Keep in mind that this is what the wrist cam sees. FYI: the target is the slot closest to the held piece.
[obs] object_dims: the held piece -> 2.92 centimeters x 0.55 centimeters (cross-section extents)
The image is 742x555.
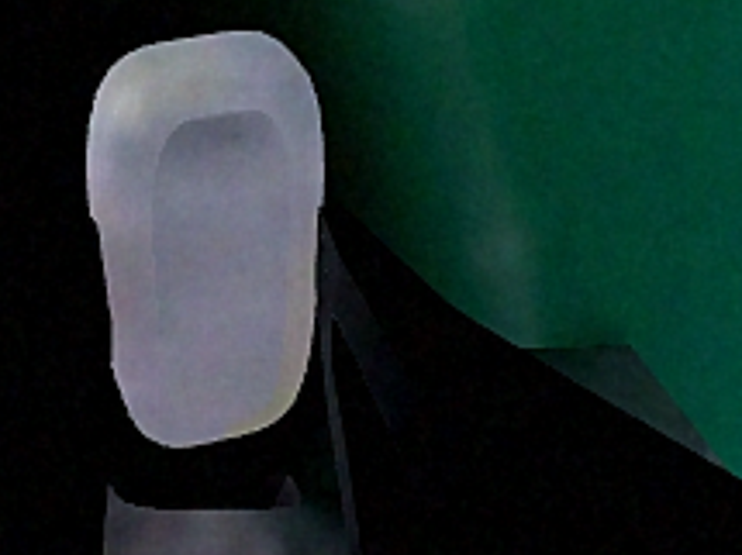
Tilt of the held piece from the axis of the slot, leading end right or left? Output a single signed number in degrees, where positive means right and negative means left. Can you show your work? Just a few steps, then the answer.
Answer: Leading end at [215, 433]
50 mm back along its center line: [211, 185]
If it were straight, that would be at [308, 164]
The difference has a component of 82.2 px left
At about 8.01 px/mm, that's 82.2 / 8.01 = 10.3 mm
Its back end leans asin(10.3 / 50) = 12° that way, so its leading end points right
So: 12

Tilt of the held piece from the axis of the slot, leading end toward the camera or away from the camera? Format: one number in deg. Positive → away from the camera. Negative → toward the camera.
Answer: 12

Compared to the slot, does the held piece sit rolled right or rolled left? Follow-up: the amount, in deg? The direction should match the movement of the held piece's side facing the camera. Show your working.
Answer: Across its leading end, its midline runs from [161, 444] to [269, 421]
Matched to the slot, that would run from [160, 440] to [270, 424]
So it's rolled about 5° right
So: right, 5°

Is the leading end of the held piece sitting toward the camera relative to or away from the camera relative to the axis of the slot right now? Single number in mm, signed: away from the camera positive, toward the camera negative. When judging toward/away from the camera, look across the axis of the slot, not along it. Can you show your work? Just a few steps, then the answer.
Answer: Leading end at [215, 433], slot at [208, 491]
Gap along the axis ≈ 7.6 mm
Pushed straight in, it lands at [204, 464]
Its miss has a component of 24.8 px away from the camera
Scale that way ≈ 4.44 px/mm
Offset = 24.8 / 4.44 = 5.6 mm
So: 5.6

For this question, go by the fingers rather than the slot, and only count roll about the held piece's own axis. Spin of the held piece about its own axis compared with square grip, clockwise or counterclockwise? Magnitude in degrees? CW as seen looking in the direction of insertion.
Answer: counterclockwise, 13°
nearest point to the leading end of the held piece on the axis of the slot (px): [220, 460]
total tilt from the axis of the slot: 17°
